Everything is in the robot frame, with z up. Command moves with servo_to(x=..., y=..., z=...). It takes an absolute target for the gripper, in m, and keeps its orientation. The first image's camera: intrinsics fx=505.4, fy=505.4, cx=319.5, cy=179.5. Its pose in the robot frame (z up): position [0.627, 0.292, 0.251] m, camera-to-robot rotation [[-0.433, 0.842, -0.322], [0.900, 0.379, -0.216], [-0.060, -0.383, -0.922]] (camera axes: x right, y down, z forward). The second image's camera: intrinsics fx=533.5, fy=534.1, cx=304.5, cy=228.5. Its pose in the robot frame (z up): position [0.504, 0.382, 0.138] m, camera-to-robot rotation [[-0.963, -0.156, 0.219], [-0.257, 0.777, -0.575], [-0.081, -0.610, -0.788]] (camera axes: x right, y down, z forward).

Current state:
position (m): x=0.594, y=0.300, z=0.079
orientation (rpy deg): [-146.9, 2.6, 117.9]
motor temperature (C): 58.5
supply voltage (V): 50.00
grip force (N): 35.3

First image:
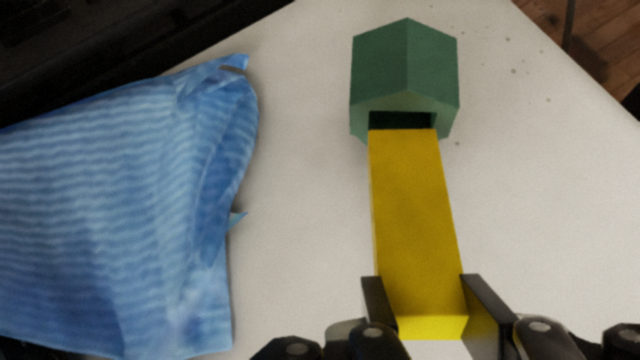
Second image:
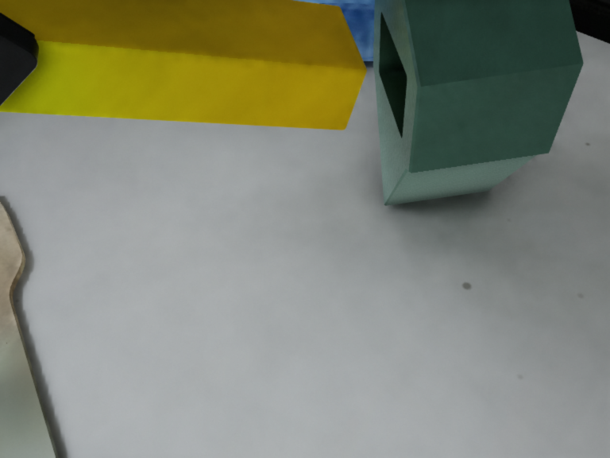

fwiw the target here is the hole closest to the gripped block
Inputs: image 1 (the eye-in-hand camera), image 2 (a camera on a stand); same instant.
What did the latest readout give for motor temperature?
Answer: 58.5 C
